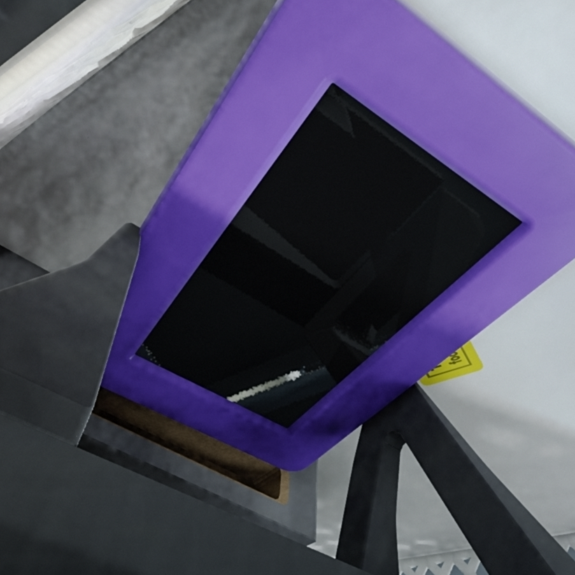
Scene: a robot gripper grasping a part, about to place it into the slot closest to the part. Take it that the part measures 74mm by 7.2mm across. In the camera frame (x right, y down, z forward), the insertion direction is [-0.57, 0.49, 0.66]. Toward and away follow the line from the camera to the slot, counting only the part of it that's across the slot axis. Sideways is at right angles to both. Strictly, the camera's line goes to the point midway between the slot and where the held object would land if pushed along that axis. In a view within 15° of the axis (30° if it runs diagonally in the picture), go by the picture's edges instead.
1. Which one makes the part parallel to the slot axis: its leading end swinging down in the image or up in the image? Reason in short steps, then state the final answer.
Leading end at [187, 417]
50 mm back along its center line: [296, 299]
If it were straight, that would be at [306, 317]
The difference has a component of 19.8 px up in the image
At about 4.51 px/mm, that's 19.8 / 4.51 = 4.4 mm
Its tail end leans asin(4.4 / 50) = 5° that way, so its leading end points down in the image
So: up

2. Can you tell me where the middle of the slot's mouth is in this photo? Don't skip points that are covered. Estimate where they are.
[171, 431]

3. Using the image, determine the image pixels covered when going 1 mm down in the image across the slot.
3.5

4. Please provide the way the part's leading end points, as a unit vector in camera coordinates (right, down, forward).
[-0.53, 0.57, 0.63]

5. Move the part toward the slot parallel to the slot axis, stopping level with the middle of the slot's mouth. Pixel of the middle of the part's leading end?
[172, 430]
